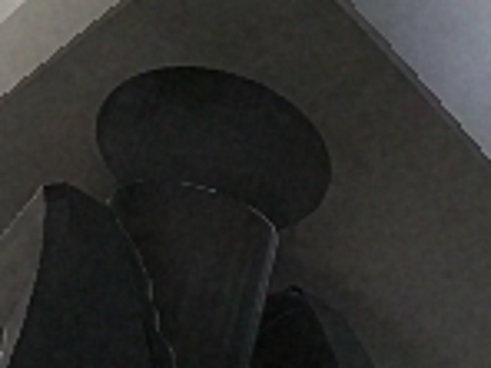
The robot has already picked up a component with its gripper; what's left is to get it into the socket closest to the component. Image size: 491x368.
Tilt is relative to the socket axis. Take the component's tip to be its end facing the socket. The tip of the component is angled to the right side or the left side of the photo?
It is angled to the left side.
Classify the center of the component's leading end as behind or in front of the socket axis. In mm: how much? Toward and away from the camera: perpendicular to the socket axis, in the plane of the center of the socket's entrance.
4.9 mm behind
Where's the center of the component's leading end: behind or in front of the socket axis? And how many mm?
4.9 mm behind
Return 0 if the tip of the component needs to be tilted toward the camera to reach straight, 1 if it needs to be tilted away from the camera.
1
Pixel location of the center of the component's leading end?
[193, 224]
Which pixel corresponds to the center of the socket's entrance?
[210, 158]
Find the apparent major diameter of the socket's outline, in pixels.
242
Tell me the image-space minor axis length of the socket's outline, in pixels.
158
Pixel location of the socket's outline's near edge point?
[237, 74]
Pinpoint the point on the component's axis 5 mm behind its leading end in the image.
[178, 279]
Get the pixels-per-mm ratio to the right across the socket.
12.6
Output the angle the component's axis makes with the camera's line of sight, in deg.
66
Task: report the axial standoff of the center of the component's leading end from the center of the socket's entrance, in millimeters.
3.1
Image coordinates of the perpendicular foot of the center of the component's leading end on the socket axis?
[201, 187]
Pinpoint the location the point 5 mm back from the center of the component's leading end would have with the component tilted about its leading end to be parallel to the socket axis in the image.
[177, 273]
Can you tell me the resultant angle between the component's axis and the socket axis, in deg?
12
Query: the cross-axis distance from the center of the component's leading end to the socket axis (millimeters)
4.9
